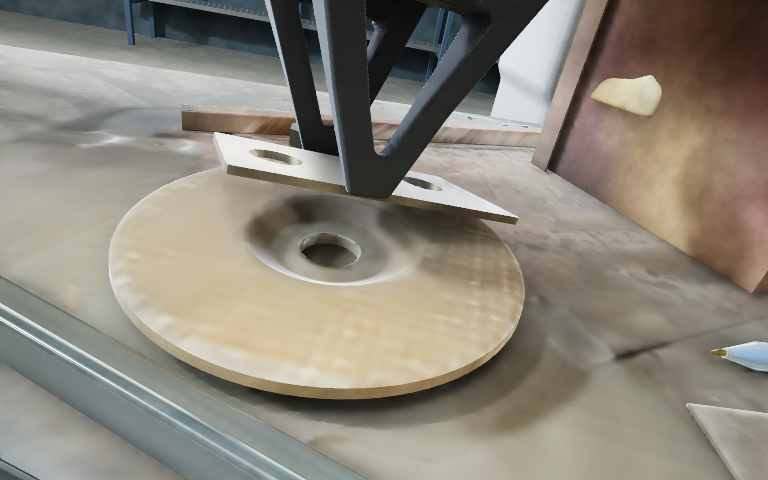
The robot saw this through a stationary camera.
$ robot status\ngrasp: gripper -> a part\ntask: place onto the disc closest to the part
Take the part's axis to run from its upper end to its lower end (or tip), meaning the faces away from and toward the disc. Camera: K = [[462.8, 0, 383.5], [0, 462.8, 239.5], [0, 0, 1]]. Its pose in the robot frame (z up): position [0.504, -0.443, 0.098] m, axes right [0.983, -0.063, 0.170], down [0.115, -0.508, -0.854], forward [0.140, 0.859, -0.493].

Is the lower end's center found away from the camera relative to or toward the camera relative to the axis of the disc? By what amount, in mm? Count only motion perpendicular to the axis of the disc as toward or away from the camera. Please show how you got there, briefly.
Lower end at (365, 182), disc at (333, 233)
Gap along the axis ≈ 15.6 mm
Pushed straight on, it lands at (359, 217)
Its miss has a component of 18.7 px away from the camera
Scale that way ≈ 1.24 px/mm
Offset = 18.7 / 1.24 = 15.1 mm
So: away, 15.1 mm
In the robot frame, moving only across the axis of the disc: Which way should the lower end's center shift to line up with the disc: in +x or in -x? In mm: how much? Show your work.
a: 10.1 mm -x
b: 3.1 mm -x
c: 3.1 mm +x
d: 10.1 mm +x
Move right ≈ -9.0 mm, along [1.00, -0.07, 0.00]
Move away from the camera ≈ -15.2 mm, along [0.07, 1.00, 0.00]
x: -9.0 × 1.0 + -15.2 × 0.07 = -10.1 mm
So: a
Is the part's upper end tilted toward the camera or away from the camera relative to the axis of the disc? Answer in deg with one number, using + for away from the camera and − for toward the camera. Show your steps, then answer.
If it were straight, the part would be seen about 67° from end-on
It's seen about 78° from end-on
Its upper end leans 78 - 67 = 11° away from the camera, so its lower end points toward the camera
So: 11
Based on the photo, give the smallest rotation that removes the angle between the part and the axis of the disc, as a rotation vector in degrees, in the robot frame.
[10, -6, 0]
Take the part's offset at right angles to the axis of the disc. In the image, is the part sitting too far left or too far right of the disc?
Right
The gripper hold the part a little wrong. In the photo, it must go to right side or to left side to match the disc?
Left side
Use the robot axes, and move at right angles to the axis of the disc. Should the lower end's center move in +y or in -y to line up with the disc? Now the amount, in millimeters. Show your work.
Move right ≈ -9.0 mm, along [1.00, -0.07, 0.00]
Move away from the camera ≈ -15.2 mm, along [0.07, 1.00, 0.00]
y: -9.0 × -0.07 + -15.2 × 1.0 = -14.6 mm
So: -y, 14.6 mm
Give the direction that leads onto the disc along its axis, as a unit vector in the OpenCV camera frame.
[-0.17, 0.85, 0.49]
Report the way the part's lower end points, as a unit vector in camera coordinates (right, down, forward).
[-0.26, 0.91, 0.31]
